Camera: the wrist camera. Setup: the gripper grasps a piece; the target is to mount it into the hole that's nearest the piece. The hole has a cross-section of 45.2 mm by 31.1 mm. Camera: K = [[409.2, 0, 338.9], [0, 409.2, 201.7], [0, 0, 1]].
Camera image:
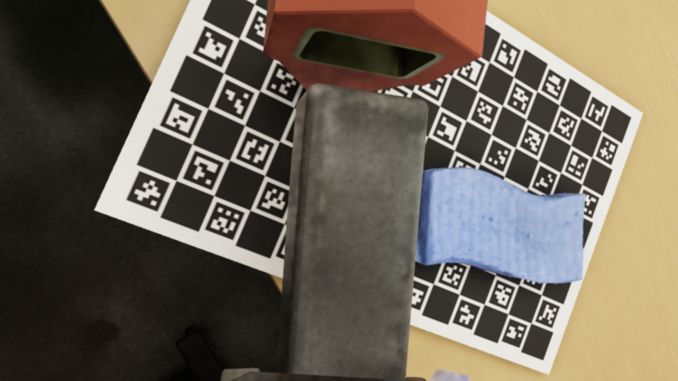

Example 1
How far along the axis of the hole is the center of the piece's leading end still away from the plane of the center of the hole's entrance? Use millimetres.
16.8 mm
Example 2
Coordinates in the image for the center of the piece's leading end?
(360, 98)
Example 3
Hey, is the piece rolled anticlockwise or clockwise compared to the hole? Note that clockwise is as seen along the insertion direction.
Anticlockwise
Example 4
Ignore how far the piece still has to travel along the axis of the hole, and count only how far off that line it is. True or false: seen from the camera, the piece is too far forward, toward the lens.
True
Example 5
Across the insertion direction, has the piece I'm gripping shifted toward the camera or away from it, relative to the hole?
It has shifted toward the camera.
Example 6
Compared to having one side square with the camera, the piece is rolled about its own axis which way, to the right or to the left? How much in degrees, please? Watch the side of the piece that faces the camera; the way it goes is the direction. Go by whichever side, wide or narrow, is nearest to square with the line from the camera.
Right, 16°
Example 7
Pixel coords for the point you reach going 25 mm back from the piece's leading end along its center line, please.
(354, 167)
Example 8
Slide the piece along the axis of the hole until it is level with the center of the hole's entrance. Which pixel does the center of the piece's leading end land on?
(364, 51)
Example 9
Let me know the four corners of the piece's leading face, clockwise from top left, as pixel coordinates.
(310, 79), (429, 98), (399, 113), (298, 98)
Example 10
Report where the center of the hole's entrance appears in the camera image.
(364, 56)
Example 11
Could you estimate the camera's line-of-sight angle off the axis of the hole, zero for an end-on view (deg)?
71°
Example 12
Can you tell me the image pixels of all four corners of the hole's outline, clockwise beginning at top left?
(314, 29), (439, 55), (402, 77), (298, 58)
